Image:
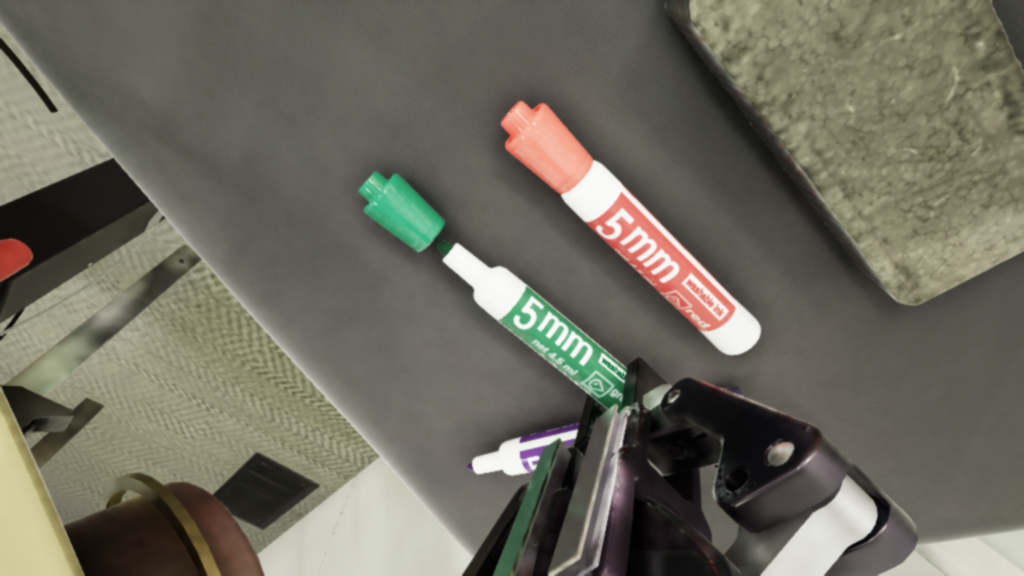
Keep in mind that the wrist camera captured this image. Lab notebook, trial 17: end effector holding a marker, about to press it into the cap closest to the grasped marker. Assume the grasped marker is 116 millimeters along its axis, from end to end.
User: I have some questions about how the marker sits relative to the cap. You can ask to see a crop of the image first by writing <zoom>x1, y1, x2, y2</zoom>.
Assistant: <zoom>400, 200, 510, 310</zoom>
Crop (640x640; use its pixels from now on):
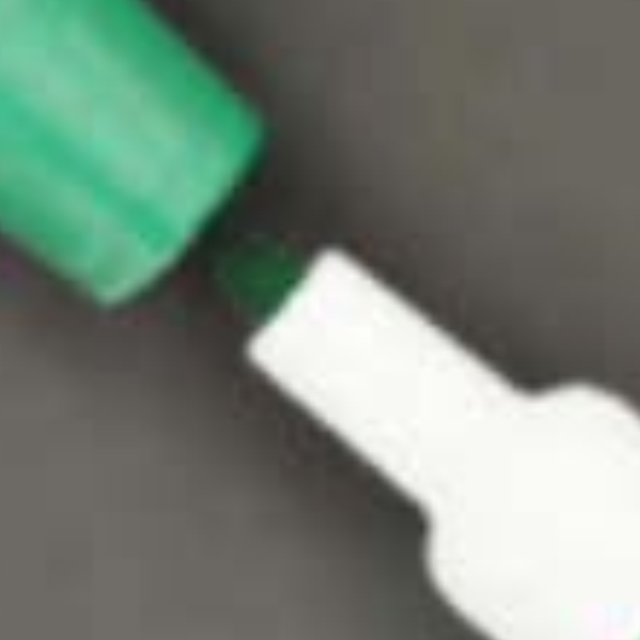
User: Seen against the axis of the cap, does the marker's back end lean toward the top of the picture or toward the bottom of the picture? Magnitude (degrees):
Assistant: 1° up
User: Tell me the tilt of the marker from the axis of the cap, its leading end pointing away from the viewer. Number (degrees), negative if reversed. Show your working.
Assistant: Leading end at (223, 247)
30 mm back along its center line: (587, 545)
If it were straight, that would be at (565, 541)
The difference has a component of 24.3 px toward the viewer
At about 5.1 px/mm, that's 24.3 / 5.1 = 4.8 mm
Its back end leans asin(4.8 / 30) = 9° that way, so its leading end points away from the viewer
So: 9
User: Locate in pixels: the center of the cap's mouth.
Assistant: (185, 214)
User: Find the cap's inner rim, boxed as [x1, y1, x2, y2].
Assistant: [114, 133, 257, 296]
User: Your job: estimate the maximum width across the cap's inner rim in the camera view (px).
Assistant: 213
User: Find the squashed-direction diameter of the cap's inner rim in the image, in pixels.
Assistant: 34
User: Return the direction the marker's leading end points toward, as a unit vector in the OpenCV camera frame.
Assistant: [-0.76, -0.63, -0.19]
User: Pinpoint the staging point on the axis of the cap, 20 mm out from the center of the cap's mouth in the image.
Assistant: (416, 412)
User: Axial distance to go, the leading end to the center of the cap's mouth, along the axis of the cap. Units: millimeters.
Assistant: 2.6 mm
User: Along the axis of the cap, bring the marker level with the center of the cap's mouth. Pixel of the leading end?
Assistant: (191, 220)
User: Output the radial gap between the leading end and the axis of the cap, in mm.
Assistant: 3.3
